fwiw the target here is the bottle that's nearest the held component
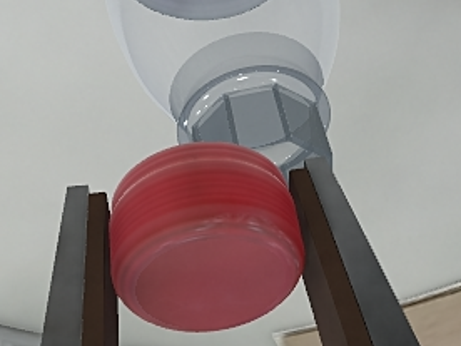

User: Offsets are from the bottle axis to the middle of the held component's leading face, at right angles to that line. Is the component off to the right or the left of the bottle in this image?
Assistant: The left
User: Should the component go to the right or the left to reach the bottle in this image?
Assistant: The right
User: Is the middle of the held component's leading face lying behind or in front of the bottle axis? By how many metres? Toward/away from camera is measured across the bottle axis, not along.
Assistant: In front, 0.0037 m
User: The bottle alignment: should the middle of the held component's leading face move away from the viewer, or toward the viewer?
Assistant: Away
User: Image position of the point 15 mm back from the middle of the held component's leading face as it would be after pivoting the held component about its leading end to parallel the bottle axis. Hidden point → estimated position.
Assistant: (209, 277)
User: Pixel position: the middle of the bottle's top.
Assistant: (268, 185)
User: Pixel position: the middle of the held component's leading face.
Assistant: (200, 207)
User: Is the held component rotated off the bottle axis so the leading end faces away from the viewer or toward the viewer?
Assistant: Away
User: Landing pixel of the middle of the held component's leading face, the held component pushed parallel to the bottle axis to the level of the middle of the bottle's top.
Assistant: (197, 185)
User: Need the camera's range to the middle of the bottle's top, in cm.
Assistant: 12.4 cm
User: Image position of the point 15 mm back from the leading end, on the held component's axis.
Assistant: (209, 271)
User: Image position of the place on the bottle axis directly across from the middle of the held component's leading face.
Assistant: (273, 206)
